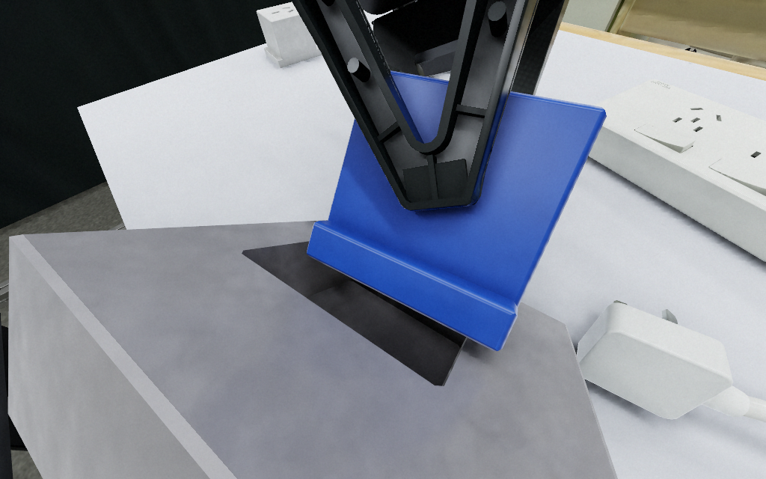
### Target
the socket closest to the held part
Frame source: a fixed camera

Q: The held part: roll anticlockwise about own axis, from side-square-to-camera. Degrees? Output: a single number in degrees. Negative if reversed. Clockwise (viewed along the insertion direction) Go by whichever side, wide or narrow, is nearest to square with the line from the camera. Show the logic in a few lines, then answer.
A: Across its leading end, its midline runs from (360, 243) to (506, 309)
Square to the camera, that would run from (353, 245) to (505, 303)
So it's rolled about 12° clockwise
Answer: -12
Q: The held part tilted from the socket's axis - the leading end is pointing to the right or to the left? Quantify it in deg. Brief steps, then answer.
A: Leading end at (426, 273)
10 mm back along its center line: (437, 241)
If it were straight, that would be at (439, 242)
The difference has a component of 2.1 px to the left
At about 3.63 px/mm, that's 2.1 / 3.63 = 0.6 mm
Its rear end leans asin(0.6 / 10) = 3° that way, so its leading end points to the right
Answer: 3° right
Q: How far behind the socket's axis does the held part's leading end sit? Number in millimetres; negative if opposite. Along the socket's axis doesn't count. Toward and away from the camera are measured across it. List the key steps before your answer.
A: Leading end at (426, 273), socket at (388, 277)
Gap along the axis ≈ 2.5 mm
Pushed straight in, it lands at (422, 280)
Its miss has a component of 10.4 px away from the viewer
Scale that way ≈ 1.27 px/mm
Offset = 10.4 / 1.27 = 8.2 mm
Answer: 8.2
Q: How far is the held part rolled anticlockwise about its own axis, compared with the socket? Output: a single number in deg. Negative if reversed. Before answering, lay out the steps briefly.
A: Across its leading end, its midline runs from (360, 243) to (506, 309)
Matched to the socket, that would run from (360, 243) to (506, 310)
So it's rolled about 1° anticlockwise
Answer: 1
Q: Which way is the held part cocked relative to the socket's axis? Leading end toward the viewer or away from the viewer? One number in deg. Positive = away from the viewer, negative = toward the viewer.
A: -1
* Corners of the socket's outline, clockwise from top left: (237, 251), (367, 232), (487, 294), (442, 390)
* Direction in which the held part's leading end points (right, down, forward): [-0.29, 0.93, 0.24]
